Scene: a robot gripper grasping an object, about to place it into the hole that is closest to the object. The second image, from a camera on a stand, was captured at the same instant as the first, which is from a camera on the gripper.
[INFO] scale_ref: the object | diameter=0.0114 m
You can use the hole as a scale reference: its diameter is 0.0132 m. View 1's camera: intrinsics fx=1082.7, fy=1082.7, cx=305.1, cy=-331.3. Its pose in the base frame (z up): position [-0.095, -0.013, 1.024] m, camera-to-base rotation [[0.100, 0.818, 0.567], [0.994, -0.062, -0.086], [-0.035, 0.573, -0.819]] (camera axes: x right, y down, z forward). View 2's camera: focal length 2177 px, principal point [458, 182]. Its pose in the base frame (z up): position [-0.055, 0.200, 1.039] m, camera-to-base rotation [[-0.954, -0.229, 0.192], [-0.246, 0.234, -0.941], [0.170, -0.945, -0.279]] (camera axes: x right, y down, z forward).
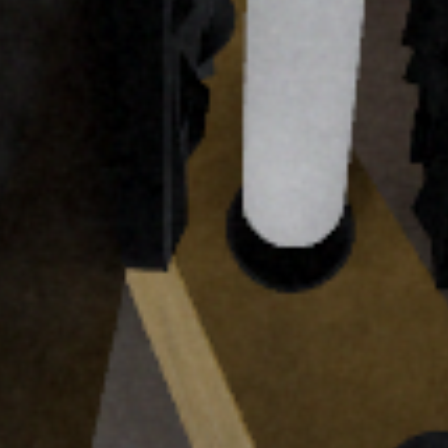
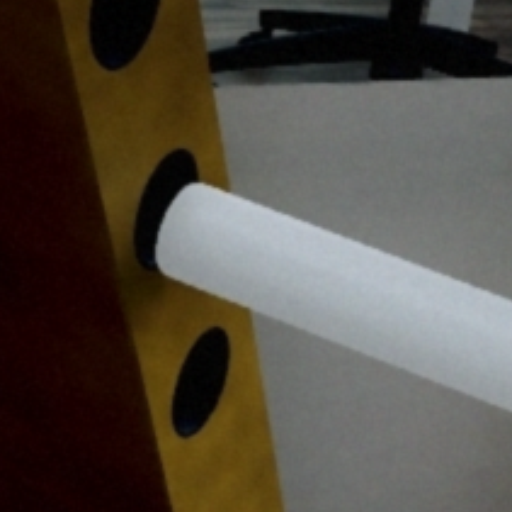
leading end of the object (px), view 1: [292, 202]
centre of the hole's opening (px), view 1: [290, 225]
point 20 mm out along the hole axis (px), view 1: [297, 122]
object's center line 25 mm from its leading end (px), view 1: [302, 52]
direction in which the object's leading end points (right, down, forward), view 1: [-0.04, 0.86, 0.52]
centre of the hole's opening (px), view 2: [167, 209]
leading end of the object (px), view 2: [178, 227]
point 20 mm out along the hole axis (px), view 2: [320, 256]
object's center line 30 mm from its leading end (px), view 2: [409, 316]
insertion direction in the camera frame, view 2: [-0.91, -0.26, 0.32]
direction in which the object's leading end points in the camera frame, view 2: [-0.90, -0.32, 0.30]
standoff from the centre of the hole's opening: 1.9 mm
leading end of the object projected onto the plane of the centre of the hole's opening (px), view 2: [164, 222]
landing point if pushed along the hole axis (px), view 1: [292, 211]

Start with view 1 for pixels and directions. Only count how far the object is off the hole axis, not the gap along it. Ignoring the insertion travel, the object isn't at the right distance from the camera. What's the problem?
It's too far from the camera.

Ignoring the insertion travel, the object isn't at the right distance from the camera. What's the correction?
Bring it closer to the camera.

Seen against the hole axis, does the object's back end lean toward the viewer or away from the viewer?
away

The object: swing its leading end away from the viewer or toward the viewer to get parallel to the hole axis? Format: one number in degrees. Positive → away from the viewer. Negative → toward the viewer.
4
